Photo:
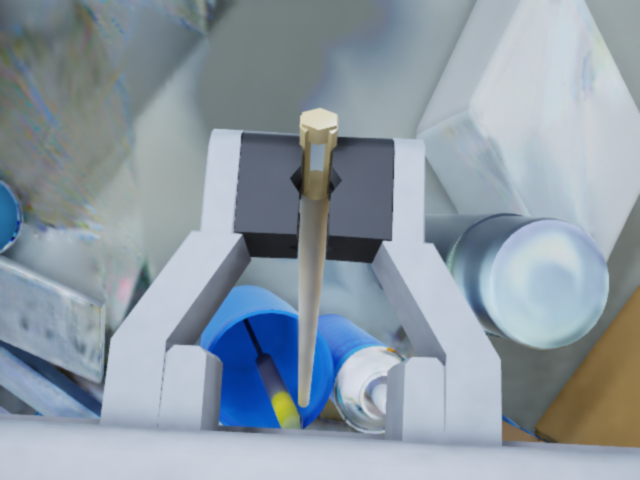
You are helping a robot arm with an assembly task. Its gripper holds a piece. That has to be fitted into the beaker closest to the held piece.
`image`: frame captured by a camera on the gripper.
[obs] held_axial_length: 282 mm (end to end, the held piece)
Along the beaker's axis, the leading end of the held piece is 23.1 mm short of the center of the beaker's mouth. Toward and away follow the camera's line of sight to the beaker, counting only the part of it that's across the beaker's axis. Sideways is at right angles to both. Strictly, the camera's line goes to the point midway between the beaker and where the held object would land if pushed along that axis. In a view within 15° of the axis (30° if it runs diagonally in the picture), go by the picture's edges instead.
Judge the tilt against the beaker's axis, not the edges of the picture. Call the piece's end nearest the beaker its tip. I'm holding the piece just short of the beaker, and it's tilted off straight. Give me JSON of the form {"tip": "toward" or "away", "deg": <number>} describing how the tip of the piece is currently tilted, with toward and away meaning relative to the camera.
{"tip": "away", "deg": 25.0}
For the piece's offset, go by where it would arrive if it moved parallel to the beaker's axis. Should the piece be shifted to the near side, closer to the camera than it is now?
Yes
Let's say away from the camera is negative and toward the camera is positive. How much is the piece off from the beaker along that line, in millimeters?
-15.9 mm
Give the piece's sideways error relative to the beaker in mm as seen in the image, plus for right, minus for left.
+9.3 mm
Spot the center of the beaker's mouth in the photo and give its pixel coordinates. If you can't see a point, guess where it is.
(269, 375)
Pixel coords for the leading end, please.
(303, 401)
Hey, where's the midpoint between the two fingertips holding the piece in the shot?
(318, 140)
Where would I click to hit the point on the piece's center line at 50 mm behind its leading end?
(304, 385)
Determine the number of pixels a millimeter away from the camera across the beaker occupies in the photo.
1.7
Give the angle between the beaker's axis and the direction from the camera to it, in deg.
14.8 deg
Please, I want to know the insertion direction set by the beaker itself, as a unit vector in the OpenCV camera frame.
[-0.19, -0.04, 0.98]
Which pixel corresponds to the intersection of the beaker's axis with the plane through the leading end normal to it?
(274, 385)
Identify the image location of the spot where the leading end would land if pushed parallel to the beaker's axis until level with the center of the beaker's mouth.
(296, 390)
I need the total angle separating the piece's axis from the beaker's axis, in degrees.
25.2 deg
